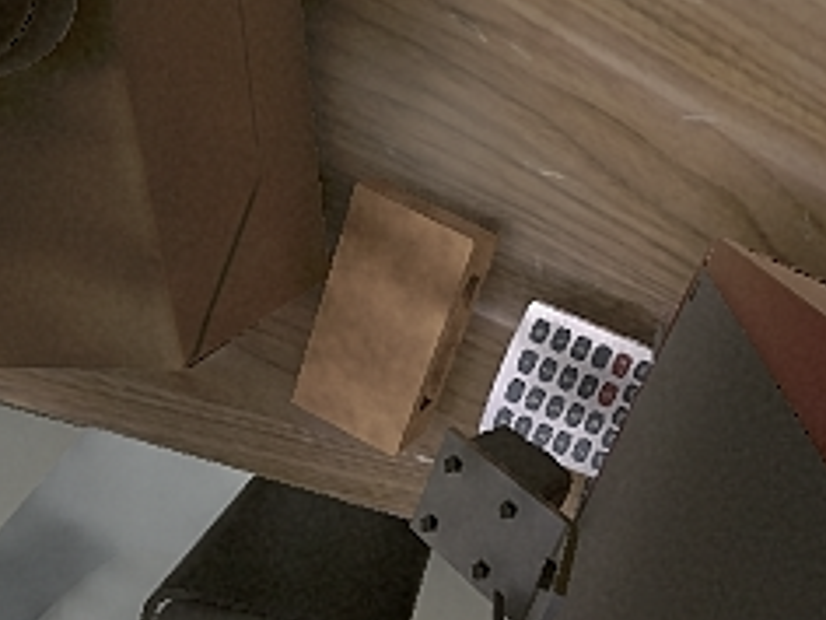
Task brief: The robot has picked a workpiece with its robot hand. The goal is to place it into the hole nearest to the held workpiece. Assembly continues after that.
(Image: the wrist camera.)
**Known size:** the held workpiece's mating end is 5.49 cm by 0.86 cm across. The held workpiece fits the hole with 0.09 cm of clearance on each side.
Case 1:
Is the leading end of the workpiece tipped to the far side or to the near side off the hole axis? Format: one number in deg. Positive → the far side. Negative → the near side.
-9.9
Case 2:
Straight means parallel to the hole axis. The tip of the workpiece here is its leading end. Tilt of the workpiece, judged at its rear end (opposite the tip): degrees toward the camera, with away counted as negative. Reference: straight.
-9.9°
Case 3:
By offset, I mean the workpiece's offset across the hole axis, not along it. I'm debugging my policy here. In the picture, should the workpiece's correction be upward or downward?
Downward
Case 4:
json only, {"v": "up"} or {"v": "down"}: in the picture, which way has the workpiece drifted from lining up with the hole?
{"v": "up"}
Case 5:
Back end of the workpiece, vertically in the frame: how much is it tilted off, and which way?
5.2°, up
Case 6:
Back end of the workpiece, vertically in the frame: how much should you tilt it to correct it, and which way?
5.2°, down
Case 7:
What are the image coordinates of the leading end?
x=501, y=364
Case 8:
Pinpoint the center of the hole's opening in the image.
x=448, y=344
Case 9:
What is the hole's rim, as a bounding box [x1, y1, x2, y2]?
[420, 274, 478, 411]
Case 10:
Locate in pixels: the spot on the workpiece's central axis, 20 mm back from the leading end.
x=553, y=385
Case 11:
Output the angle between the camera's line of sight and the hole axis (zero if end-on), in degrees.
70.9
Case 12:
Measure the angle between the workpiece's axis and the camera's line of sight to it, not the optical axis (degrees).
86.7
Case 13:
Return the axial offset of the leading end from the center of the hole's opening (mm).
20.4
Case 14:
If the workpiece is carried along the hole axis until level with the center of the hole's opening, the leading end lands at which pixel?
x=451, y=338
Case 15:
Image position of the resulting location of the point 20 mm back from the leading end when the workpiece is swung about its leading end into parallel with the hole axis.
x=551, y=389
